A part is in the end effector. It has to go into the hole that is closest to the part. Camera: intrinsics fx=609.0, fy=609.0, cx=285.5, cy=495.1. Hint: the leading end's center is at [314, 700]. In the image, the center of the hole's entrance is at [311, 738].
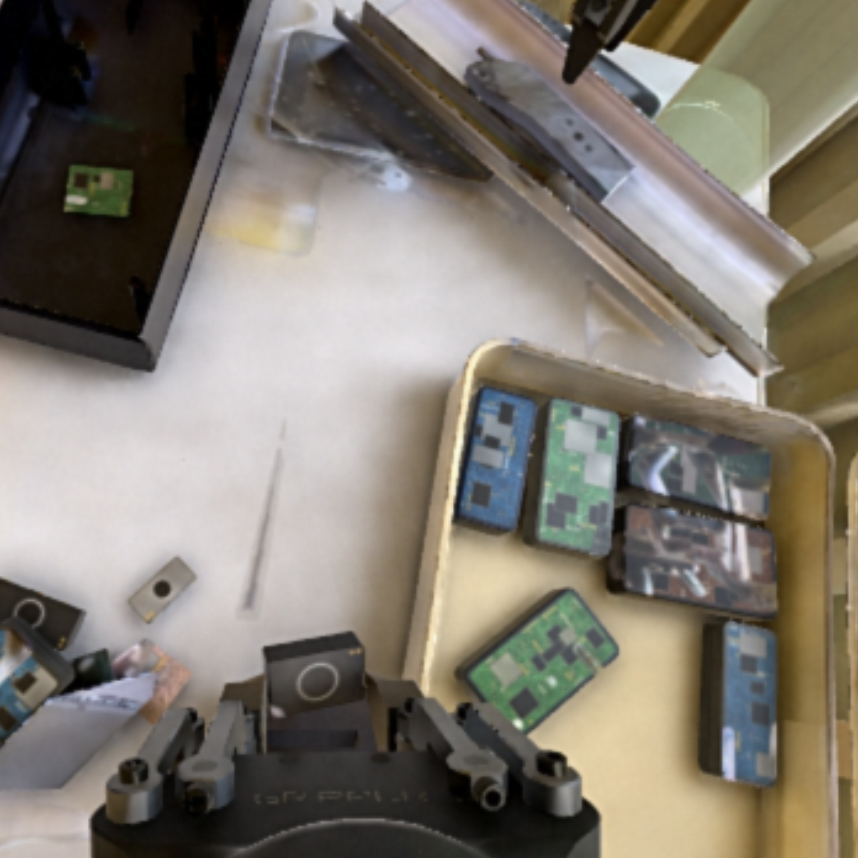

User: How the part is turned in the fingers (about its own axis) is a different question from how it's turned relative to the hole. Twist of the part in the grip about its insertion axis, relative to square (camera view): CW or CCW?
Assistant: CCW

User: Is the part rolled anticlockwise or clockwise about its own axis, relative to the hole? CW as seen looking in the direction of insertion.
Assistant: anticlockwise

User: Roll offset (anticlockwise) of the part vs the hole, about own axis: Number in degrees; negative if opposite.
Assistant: 10

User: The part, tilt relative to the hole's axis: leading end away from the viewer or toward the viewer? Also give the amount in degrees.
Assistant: 8° away

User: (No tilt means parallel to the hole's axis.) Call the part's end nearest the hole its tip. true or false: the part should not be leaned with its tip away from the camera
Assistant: true

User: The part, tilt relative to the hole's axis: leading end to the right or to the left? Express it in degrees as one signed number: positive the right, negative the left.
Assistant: 5

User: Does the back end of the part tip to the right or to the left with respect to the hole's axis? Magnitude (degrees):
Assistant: 5° left

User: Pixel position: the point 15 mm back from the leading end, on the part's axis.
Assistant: [313, 666]

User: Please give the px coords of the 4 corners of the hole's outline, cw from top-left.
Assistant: [263, 729], [356, 730], [362, 748], [264, 747]

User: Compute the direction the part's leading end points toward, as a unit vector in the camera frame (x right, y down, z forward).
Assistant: [0.05, 0.95, 0.32]

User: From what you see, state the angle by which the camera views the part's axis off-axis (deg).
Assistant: 53

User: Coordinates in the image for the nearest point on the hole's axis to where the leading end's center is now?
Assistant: [314, 700]

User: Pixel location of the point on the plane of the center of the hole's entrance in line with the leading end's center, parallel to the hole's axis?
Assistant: [312, 739]
